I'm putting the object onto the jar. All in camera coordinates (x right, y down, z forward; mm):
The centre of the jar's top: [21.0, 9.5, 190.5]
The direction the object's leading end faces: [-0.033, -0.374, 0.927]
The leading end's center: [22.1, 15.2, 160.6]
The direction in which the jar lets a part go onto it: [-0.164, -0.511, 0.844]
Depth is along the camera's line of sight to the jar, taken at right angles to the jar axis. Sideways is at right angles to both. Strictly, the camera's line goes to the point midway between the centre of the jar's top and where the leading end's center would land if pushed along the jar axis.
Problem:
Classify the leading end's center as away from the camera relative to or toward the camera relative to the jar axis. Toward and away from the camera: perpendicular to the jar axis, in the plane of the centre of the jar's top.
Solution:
toward
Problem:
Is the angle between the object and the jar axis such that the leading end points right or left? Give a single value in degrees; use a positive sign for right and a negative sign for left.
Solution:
3.1
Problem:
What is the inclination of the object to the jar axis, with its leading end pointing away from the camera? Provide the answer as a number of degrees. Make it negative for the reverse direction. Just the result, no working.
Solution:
11.4
